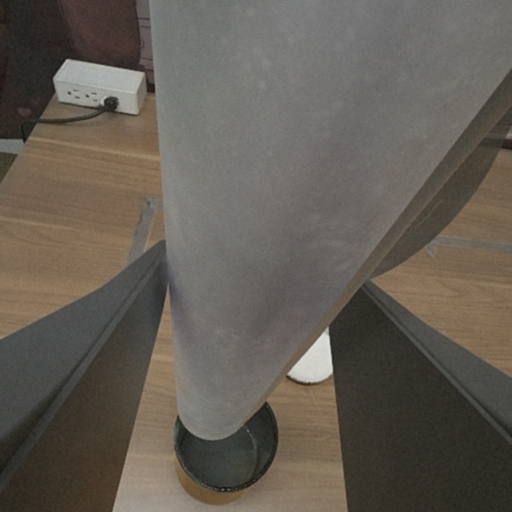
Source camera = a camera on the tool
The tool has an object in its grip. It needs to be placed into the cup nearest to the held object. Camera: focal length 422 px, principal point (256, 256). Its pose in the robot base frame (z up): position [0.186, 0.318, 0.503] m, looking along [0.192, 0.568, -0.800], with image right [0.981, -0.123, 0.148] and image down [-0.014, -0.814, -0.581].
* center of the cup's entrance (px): (227, 432)
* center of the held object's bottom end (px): (213, 401)
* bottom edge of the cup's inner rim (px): (225, 487)
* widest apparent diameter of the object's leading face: 76 px
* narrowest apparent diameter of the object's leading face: 72 px
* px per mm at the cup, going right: 1.1
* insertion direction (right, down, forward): [-0.15, 0.58, 0.80]
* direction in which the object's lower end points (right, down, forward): [-0.15, 0.50, 0.86]
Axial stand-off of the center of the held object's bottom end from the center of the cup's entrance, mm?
Unclear from nearly end-on: about 106 to 147 mm. A look from the side would settle it.
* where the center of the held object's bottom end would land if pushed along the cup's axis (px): (204, 443)
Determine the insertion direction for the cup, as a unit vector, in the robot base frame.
[0.00, 0.00, -1.00]
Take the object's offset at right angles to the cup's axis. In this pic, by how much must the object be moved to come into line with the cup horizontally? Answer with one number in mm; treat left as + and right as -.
-19 mm
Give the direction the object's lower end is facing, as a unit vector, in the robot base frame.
[0.01, 0.10, -0.99]
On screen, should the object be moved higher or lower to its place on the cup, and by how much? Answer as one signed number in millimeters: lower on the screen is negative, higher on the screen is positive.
+9 mm
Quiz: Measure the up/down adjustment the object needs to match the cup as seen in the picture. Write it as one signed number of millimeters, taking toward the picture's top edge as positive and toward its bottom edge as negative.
+9 mm
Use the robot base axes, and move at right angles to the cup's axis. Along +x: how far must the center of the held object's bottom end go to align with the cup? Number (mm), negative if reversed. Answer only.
20
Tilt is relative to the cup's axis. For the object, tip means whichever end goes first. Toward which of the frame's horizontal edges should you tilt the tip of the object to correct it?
Toward the bottom edge
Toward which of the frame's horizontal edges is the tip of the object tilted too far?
Toward the top edge
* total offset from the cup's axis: 21 mm
